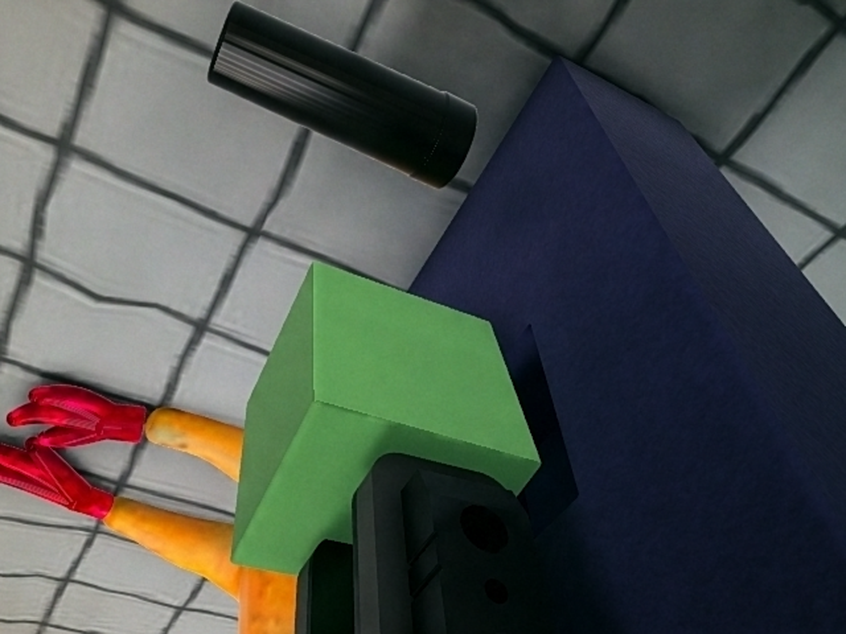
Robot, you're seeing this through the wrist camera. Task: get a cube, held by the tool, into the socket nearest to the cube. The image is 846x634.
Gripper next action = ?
Turn the cube 6° clockwise, as seen from its tail end. Then guide it straight in.
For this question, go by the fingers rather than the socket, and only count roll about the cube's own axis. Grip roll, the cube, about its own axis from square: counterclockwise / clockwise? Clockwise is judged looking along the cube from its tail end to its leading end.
counterclockwise
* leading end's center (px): [465, 454]
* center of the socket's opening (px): [493, 463]
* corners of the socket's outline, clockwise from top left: [530, 322], [579, 495], [454, 617], [436, 442]
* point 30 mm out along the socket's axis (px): [339, 418]
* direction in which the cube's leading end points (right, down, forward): [0.89, 0.30, 0.35]
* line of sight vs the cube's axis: 63°
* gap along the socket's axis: 5.6 mm
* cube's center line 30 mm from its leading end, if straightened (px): [307, 407]
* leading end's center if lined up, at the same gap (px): [467, 455]
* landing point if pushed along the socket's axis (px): [492, 462]
